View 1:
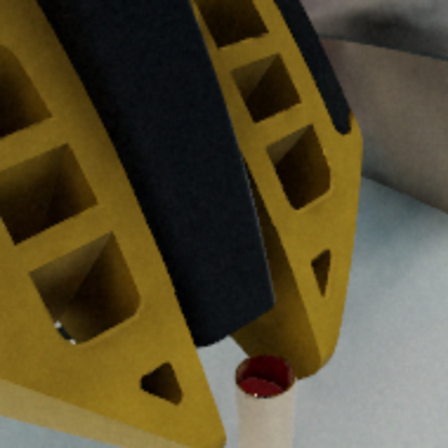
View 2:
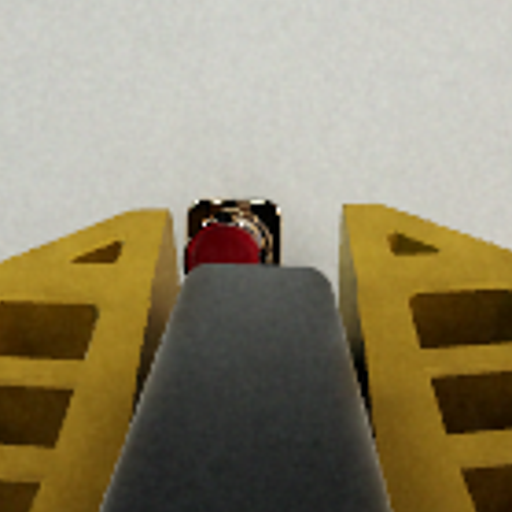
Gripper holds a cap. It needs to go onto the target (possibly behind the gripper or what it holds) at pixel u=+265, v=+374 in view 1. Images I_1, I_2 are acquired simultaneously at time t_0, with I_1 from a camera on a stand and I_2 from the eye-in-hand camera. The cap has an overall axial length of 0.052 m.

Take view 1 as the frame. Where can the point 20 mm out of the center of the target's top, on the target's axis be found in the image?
(258, 254)
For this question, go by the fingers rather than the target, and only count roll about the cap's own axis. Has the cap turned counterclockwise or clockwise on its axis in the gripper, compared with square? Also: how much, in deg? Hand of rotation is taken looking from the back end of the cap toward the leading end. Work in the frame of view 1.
3 deg clockwise
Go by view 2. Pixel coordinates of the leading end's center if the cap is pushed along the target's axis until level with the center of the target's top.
(255, 324)
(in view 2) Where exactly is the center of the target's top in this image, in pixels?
(224, 260)
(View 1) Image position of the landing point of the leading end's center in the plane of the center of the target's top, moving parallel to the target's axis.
(216, 362)
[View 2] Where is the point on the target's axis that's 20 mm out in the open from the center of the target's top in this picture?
(215, 272)
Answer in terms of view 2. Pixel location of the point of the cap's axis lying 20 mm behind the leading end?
(252, 421)
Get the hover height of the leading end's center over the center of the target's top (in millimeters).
9.7
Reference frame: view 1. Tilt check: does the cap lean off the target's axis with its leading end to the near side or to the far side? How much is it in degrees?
9 deg to the near side
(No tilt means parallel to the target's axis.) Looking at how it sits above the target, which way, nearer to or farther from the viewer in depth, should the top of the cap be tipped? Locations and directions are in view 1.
Toward the viewer
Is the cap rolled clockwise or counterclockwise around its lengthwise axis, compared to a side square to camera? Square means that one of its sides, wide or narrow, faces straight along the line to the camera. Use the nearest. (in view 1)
Counterclockwise
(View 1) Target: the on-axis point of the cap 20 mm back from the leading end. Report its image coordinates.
(170, 172)
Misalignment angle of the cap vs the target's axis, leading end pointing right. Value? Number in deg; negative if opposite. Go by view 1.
+6
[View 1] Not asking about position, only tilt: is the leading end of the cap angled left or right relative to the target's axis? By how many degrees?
6 deg right
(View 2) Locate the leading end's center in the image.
(255, 337)
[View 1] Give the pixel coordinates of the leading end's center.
(210, 310)
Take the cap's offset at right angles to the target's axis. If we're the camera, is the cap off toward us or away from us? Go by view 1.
away from us
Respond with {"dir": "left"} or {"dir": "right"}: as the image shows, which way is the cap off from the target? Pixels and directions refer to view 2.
{"dir": "right"}
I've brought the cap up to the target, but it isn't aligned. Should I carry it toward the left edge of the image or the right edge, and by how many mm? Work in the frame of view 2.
The left edge, 3.4 mm
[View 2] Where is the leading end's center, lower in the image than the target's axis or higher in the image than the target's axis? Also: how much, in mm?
7.0 mm lower
